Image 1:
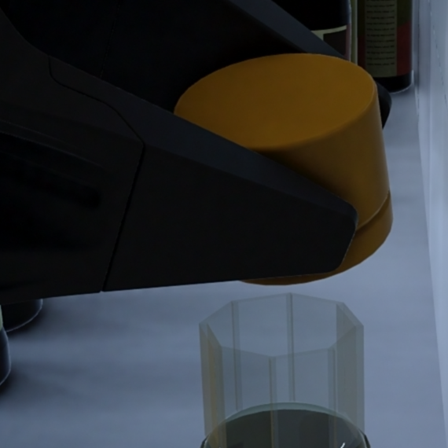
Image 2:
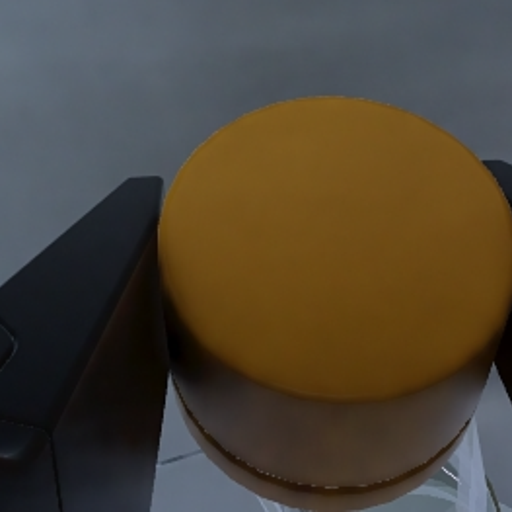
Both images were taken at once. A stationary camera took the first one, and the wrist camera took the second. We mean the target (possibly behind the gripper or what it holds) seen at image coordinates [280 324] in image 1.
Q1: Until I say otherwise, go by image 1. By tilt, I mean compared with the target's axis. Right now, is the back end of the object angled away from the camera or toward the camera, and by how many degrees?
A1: Toward the camera, 12 degrees
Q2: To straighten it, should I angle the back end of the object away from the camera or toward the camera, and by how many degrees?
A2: Away from the camera, 12 degrees
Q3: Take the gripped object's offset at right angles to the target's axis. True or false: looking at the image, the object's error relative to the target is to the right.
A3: True
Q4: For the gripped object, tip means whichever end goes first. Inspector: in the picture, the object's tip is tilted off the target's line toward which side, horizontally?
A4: Right
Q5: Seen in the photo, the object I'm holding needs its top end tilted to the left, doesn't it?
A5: No
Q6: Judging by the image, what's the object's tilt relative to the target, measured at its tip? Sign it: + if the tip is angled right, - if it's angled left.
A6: 7°
